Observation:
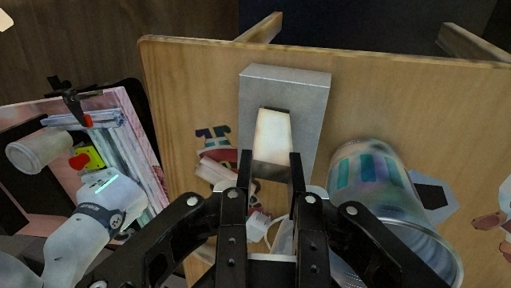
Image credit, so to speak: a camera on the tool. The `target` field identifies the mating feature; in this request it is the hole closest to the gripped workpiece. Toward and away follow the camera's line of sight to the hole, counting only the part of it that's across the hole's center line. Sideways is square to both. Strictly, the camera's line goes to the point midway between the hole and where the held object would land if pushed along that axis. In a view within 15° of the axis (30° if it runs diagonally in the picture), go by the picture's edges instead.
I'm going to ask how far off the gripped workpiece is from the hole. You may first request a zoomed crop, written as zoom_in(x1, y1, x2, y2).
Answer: zoom_in(210, 100, 310, 200)
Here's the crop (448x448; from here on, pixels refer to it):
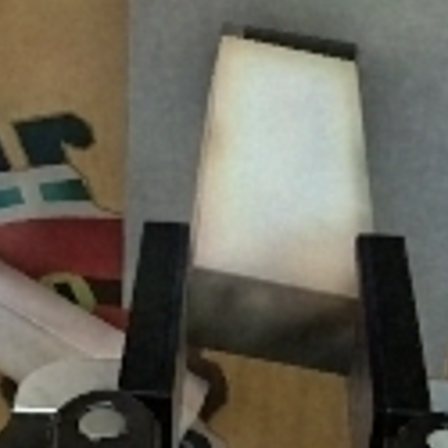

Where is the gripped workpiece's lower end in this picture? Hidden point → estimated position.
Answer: (281, 80)

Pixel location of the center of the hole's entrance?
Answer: (285, 68)

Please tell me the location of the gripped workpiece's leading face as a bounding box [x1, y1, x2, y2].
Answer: [207, 33, 357, 125]

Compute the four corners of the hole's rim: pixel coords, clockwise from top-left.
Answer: (221, 21), (358, 43), (348, 114), (216, 91)

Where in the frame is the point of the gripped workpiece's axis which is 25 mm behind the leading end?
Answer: (280, 144)

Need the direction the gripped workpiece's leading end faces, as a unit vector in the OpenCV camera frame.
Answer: [0.07, -0.53, 0.85]

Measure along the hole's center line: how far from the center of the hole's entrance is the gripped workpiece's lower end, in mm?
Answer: 5.5 mm

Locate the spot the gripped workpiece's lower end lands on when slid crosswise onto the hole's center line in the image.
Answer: (279, 79)

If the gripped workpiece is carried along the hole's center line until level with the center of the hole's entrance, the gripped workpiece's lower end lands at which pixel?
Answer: (287, 68)

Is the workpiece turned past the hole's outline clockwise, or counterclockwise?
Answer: clockwise

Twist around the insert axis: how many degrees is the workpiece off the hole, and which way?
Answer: 8.0°, clockwise

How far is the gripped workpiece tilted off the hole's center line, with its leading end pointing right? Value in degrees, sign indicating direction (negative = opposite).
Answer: -11.3

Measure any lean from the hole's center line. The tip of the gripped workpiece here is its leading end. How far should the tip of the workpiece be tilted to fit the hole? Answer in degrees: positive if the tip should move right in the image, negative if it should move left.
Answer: +11.3°

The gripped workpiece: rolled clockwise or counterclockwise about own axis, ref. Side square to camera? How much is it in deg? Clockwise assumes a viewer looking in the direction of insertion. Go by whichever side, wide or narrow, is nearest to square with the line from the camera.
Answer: 11.9 degrees clockwise

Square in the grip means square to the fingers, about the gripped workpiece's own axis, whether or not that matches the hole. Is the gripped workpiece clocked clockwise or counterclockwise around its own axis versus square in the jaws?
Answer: Clockwise
